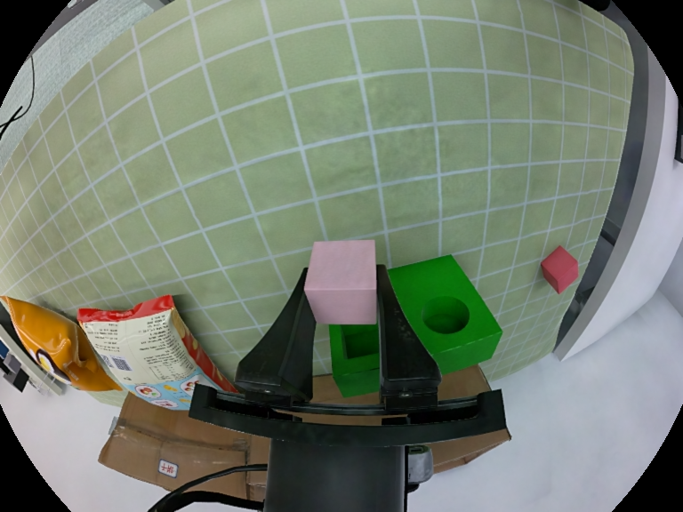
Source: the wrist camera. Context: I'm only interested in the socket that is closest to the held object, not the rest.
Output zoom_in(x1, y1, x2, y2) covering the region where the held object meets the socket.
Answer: zoom_in(270, 220, 440, 390)
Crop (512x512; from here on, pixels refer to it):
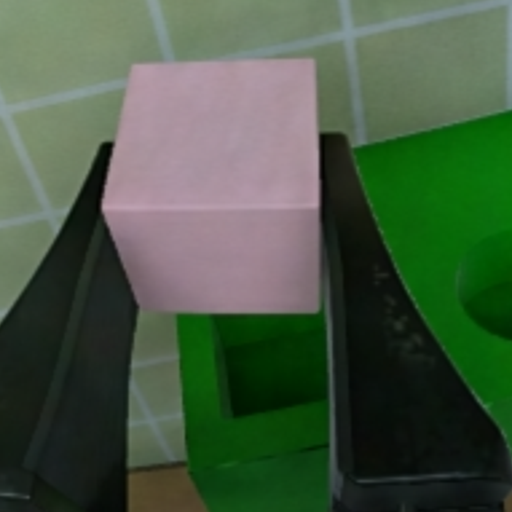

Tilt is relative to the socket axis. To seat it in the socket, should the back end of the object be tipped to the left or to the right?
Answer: left

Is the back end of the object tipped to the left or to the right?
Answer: right

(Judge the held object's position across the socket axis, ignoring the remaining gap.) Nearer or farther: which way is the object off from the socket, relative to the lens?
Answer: Farther

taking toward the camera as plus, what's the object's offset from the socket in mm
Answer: -3.8 mm

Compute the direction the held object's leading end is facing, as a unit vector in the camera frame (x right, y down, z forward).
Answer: [0.11, 0.70, 0.71]

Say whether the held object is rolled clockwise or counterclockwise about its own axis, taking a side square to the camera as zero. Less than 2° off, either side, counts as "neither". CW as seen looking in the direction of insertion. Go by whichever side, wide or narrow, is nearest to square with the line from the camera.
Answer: Clockwise

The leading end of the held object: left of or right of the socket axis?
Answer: Left

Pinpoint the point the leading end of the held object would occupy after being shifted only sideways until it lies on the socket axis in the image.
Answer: x=269, y=245

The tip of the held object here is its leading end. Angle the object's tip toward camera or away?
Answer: toward

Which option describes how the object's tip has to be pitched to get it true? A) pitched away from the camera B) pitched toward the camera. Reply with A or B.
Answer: B

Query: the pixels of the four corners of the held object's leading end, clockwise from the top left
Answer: x=160, y=176, x=318, y=173, x=320, y=314, x=139, y=313

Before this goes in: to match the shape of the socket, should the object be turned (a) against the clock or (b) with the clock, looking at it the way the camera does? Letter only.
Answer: a

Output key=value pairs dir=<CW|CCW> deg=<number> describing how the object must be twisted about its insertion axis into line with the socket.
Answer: dir=CCW deg=11

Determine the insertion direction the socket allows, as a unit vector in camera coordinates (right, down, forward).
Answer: [0.20, 0.80, 0.57]

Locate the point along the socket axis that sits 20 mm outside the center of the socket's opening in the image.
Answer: x=278, y=286

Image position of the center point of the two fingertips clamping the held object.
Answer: x=227, y=171

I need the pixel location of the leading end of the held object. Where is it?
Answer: x=234, y=240

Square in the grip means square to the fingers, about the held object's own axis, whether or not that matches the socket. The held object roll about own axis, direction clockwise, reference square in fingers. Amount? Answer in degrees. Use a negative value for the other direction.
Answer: 1

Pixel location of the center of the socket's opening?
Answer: x=290, y=341

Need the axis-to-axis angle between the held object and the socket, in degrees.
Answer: 11

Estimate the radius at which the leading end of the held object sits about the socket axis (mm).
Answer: 7.8
